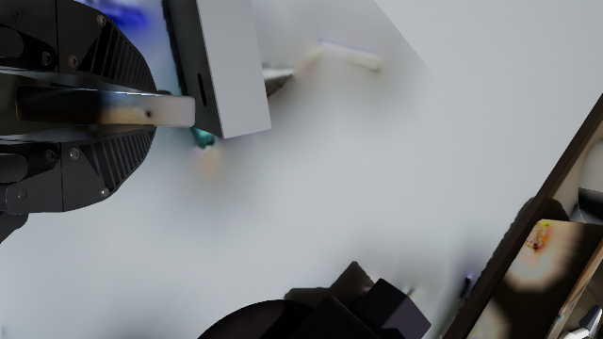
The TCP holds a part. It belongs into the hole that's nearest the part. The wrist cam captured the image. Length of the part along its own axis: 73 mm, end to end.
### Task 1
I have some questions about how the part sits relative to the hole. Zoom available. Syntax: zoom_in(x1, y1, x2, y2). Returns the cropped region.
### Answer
zoom_in(90, 0, 290, 200)
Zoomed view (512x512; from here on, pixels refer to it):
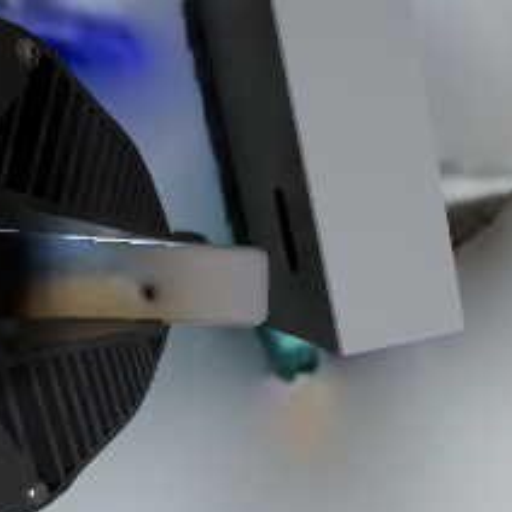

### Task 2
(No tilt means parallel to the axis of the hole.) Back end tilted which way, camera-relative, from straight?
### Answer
Toward the camera.

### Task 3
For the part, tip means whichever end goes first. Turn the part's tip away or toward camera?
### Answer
toward

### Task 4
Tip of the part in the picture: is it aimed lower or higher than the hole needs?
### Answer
lower

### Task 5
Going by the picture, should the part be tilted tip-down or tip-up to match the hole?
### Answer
tip-up

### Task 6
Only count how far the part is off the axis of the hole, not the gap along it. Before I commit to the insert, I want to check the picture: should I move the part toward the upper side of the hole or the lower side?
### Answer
Move it toward the upper side in the picture.

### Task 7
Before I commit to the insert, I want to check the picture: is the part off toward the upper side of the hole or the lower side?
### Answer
It's off toward the lower side in the picture.

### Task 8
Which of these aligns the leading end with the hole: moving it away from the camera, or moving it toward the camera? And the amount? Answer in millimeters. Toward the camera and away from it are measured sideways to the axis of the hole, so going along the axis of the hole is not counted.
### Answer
Hard to tell from this view: somewhere between 2 mm toward and 8 mm away. A closer look or another angle would help.

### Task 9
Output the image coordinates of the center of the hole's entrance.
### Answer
[286, 230]

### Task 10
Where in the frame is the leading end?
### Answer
[266, 287]

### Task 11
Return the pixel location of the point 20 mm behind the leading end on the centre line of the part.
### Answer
[159, 282]

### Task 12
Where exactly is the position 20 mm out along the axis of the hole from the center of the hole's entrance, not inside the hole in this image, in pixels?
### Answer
[183, 246]

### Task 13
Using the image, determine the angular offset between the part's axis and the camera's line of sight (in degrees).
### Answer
74°

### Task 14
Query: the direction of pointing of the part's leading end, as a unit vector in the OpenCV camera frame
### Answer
[0.86, -0.03, 0.51]

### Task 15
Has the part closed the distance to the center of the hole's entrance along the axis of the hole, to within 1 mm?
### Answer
No

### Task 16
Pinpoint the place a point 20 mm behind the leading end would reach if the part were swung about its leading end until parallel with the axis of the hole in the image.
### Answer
[160, 306]

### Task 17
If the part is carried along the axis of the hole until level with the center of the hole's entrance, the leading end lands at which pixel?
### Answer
[302, 281]
